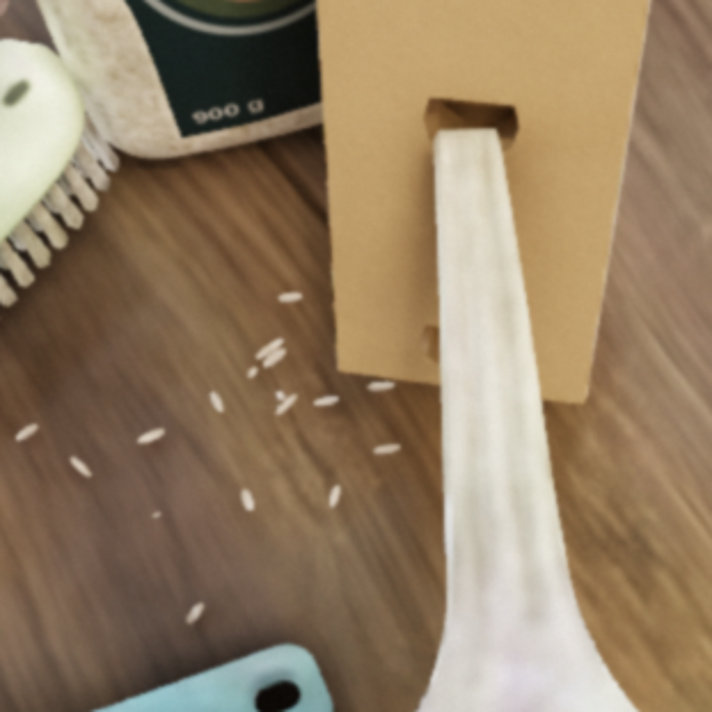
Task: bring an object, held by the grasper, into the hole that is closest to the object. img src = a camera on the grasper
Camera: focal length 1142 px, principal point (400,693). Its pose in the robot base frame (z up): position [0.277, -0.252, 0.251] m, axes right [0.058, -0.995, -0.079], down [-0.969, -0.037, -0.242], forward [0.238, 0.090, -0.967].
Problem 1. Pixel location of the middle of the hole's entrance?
(470,130)
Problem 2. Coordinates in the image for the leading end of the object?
(466,139)
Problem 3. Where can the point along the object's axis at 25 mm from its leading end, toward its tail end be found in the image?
(477,244)
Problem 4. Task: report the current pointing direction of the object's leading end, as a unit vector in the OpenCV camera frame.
[-0.03, -0.85, 0.52]
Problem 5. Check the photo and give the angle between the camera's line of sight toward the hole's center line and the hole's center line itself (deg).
28
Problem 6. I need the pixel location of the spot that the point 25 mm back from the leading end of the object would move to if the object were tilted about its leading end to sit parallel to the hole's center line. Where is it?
(435,228)
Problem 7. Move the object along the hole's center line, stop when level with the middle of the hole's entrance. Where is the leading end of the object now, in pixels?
(469,130)
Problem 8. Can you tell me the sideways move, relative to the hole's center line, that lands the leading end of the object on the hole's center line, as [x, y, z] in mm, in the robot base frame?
[-0.1, -0.1, -0.1]
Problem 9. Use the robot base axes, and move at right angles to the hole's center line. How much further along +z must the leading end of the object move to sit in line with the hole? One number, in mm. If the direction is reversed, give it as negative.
0
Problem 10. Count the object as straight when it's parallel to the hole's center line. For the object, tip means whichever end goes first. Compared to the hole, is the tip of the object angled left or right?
Left.
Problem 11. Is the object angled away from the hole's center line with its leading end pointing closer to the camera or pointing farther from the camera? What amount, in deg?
1 degree closer
